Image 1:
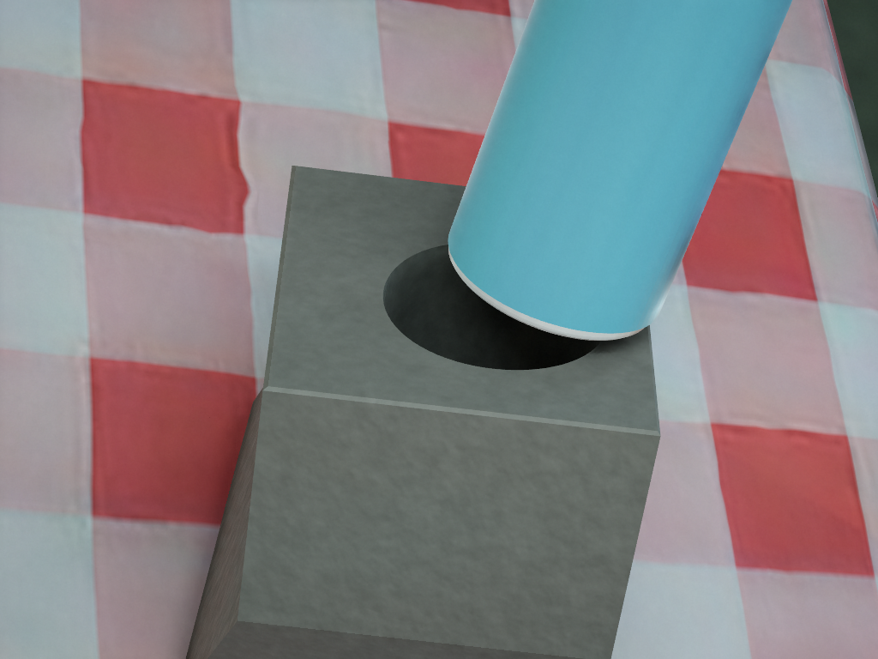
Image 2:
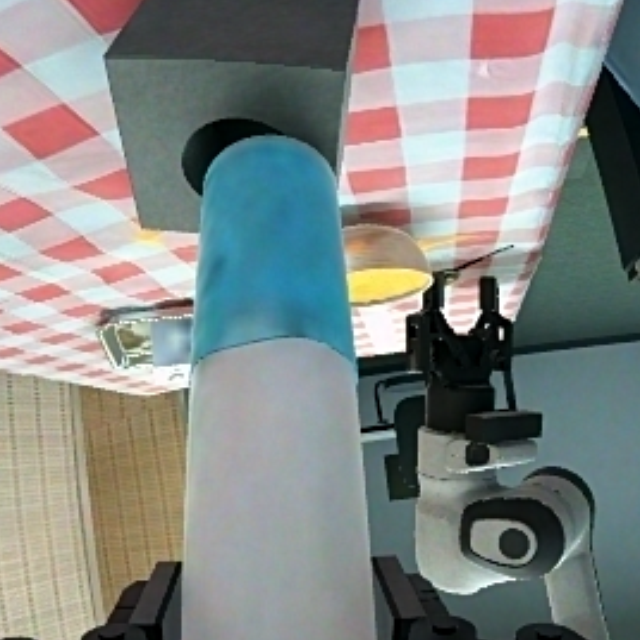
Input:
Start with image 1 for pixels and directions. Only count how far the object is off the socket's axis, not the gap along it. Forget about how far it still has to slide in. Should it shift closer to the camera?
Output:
Yes
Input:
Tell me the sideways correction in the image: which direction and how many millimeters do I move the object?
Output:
Left, 10 mm
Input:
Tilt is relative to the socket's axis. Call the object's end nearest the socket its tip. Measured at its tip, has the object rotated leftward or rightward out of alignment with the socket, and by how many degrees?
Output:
Leftward, 9.9°
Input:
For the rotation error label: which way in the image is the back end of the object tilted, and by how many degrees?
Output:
Right, 9.9°
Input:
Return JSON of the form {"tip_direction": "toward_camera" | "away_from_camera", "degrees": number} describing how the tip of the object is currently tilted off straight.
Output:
{"tip_direction": "toward_camera", "degrees": 4.2}
